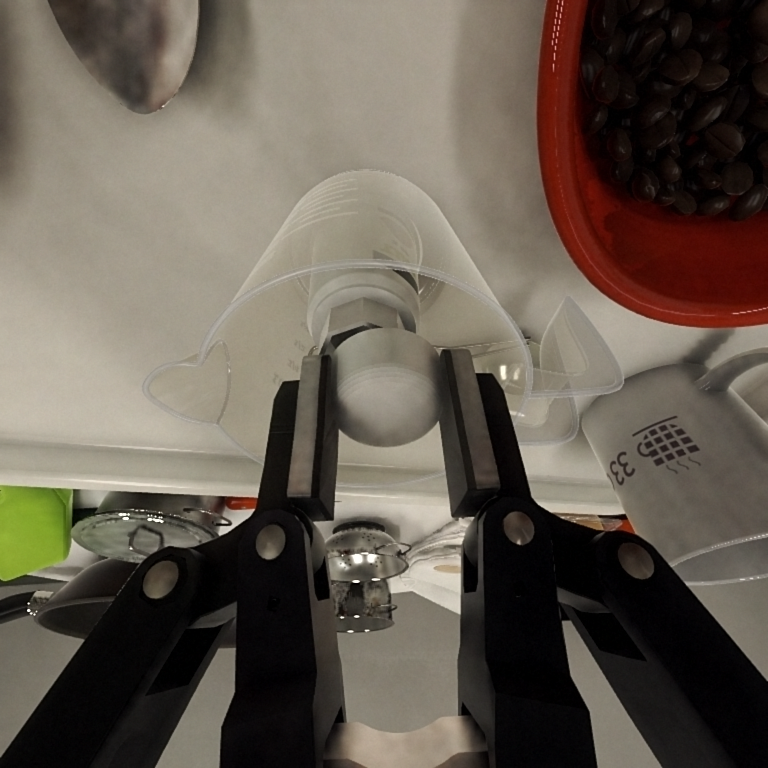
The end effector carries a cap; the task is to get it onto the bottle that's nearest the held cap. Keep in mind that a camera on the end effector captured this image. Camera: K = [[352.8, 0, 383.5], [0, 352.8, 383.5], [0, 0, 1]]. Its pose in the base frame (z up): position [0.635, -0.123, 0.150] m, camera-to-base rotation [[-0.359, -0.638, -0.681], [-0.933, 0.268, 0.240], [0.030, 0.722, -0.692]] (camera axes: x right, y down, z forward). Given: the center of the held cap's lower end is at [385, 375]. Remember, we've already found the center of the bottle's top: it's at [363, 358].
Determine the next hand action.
Swing the cap's back end 3° away from the viewer, pivoting on its leading end. Shift the cap 6.0 mm to the left and 1.9 mm toward the viewer. Then slide it straight on.

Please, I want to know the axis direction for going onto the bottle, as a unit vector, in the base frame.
[0.00, 0.00, -1.00]

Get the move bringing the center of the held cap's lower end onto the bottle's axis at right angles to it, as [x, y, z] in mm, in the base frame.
[4.0, 4.8, 0.0]

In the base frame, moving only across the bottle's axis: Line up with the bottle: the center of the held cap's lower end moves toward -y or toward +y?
+y

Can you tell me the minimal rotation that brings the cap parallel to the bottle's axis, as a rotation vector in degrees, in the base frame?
[-1, -3, 0]
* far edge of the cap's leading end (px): [384, 414]
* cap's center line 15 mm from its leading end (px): [387, 415]
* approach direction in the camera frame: [-0.03, -0.72, 0.69]
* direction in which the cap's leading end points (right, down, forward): [-0.03, -0.68, 0.73]
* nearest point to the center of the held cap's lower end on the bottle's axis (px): [363, 371]
